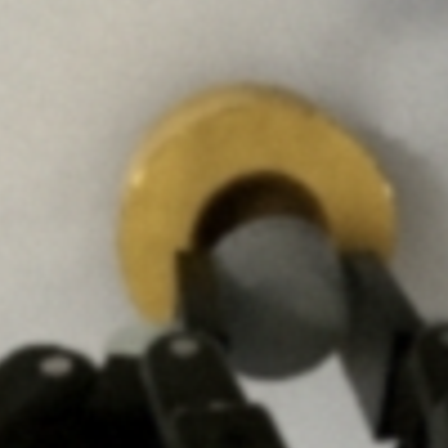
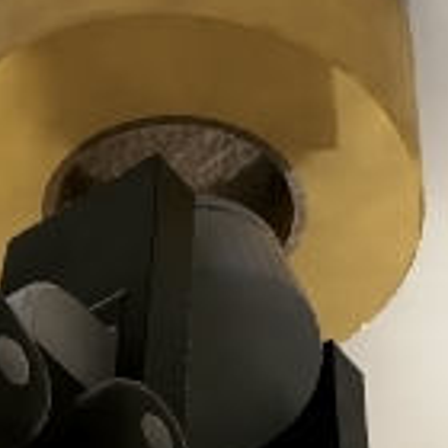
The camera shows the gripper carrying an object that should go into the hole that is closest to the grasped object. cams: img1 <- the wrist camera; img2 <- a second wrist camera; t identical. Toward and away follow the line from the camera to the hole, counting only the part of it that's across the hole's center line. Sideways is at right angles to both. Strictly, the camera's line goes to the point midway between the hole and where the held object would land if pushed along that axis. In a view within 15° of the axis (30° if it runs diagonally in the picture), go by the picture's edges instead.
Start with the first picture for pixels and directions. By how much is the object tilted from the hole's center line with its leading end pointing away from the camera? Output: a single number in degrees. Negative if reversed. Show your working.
If it were straight, the object would be seen about 23° from end-on
It's seen about 41° from end-on
Its tail end leans 41 - 23 = 18° away from the camera, so its leading end points toward the camera
Answer: -18

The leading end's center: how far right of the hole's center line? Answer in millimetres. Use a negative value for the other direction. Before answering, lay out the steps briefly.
Leading end at x=271, y=274, hole at x=259, y=244
Gap along the axis ≈ 16.0 mm
Pushed straight in, it lands at x=261, y=248
Its miss has a component of 0.2 px right
Scale that way ≈ 4.56 px/mm
Offset = 0.2 / 4.56 = 0.0 mm
Answer: 0.0

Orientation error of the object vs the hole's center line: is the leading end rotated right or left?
right

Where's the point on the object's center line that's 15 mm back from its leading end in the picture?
x=280, y=325

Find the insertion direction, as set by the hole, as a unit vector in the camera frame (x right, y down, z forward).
[-0.01, -0.12, 0.99]

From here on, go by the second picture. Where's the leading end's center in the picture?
x=168, y=299

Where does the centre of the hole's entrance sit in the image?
x=173, y=215

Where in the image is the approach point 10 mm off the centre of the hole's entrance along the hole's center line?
x=167, y=270

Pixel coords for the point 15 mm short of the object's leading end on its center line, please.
x=194, y=372

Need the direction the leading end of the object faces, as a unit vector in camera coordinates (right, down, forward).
[-0.20, -0.45, 0.87]

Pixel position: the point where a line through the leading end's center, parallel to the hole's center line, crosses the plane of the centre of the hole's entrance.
x=177, y=210

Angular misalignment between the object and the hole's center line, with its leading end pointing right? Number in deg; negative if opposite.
-14

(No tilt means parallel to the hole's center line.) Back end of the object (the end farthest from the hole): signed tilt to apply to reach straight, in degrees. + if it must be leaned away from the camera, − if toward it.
13°

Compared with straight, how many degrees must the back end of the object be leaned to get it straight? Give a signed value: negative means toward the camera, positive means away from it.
+13°
